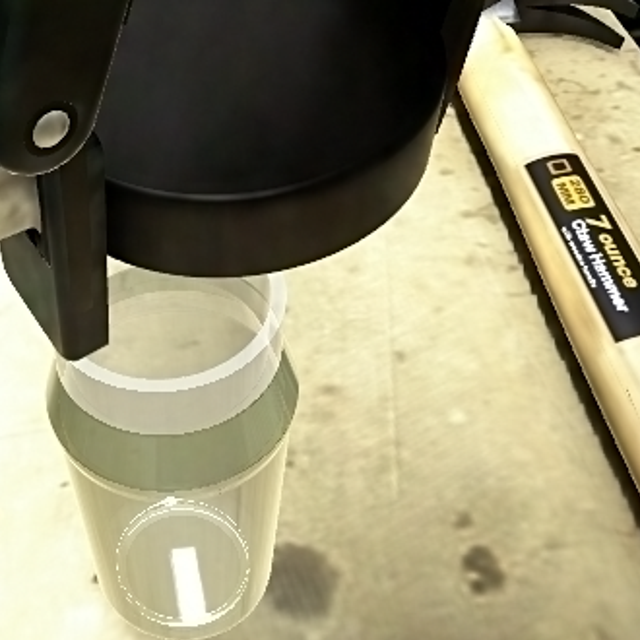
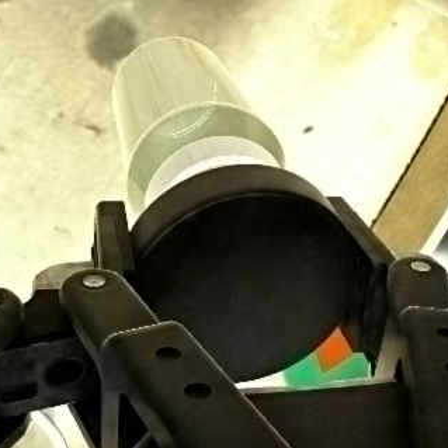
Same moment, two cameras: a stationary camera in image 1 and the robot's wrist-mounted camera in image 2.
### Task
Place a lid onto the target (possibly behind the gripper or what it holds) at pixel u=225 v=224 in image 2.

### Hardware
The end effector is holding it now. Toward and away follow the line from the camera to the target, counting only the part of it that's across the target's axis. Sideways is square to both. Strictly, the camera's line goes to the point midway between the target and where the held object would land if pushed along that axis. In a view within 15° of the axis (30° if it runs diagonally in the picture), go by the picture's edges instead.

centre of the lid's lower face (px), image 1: [227, 141]
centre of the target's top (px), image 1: [162, 295]
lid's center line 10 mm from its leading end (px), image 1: [227, 71]
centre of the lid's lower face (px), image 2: [233, 266]
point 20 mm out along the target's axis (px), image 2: [242, 266]
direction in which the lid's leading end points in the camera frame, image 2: [-0.05, -0.45, 0.89]
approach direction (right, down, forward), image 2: [-0.05, -0.44, 0.90]
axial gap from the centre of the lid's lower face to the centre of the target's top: 0.0330 m
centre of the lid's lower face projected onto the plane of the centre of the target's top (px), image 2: [205, 194]
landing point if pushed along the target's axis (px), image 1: [224, 312]
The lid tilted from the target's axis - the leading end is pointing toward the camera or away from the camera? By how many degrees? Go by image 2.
0.5° toward
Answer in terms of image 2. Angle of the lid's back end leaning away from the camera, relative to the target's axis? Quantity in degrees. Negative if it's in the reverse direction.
0.5
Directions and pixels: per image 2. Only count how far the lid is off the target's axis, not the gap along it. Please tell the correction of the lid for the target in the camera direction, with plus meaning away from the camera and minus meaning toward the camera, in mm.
+10.8 mm
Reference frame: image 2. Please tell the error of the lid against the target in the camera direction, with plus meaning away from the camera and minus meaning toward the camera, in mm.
-10.8 mm
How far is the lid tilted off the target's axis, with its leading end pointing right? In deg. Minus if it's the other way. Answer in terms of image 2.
0.2
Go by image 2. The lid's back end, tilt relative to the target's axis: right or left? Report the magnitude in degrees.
0.2° left
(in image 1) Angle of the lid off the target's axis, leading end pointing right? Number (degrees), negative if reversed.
0.3
